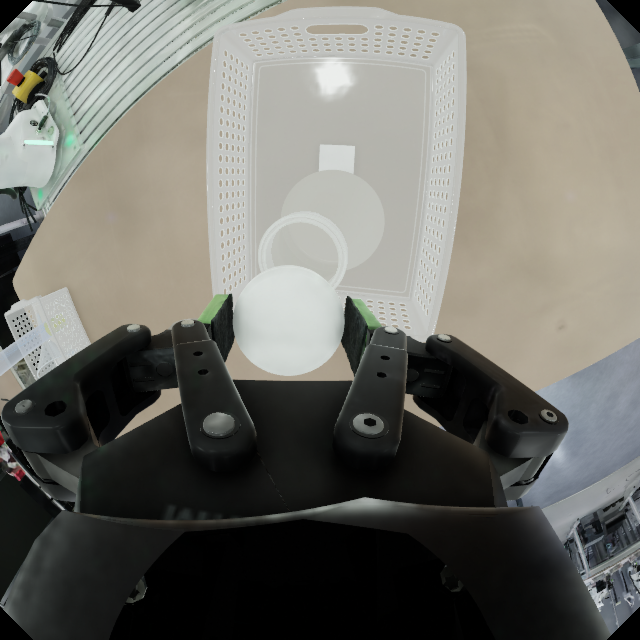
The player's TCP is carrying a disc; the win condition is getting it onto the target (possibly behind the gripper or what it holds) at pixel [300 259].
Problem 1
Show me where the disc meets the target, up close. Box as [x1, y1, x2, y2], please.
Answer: [180, 140, 440, 400]
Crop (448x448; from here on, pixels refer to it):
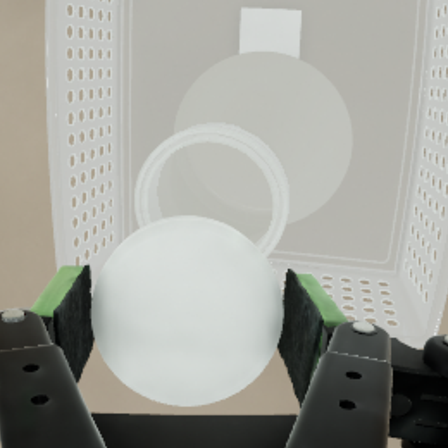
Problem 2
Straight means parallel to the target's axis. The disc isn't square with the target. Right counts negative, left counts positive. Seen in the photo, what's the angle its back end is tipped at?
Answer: -14°
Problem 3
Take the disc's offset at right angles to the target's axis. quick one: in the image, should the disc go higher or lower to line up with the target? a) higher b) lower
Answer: a
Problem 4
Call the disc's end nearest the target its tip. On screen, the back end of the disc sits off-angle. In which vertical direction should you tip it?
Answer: Down
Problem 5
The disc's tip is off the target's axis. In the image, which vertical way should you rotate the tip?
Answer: Up
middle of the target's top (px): (207, 206)
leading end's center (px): (186, 306)
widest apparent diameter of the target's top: 156 px
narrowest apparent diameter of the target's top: 149 px
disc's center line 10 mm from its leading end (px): (187, 315)
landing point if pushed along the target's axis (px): (194, 292)
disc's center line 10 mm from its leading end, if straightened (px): (178, 322)
